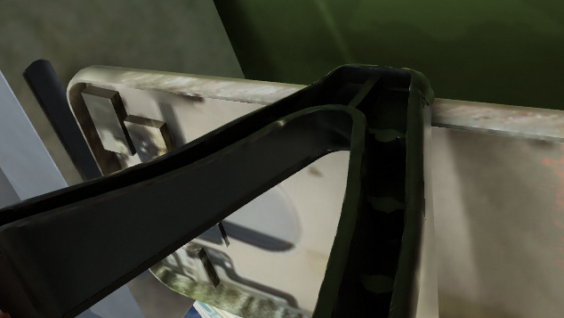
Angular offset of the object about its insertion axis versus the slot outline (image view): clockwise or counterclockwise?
clockwise
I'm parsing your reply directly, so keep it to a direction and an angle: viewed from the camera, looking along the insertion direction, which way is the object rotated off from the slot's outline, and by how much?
clockwise 2°
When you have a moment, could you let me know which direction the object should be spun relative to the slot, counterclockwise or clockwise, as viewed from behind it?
Counterclockwise
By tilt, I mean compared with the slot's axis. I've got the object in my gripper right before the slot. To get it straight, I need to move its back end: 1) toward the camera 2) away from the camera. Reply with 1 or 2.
1
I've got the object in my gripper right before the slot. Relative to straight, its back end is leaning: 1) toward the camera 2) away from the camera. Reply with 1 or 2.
2
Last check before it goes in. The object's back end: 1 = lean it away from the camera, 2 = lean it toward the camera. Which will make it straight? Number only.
2
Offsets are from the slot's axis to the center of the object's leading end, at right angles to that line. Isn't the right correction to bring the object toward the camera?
Yes
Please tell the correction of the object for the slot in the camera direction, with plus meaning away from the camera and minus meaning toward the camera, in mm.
-2 mm
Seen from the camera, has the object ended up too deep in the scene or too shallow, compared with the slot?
Too deep
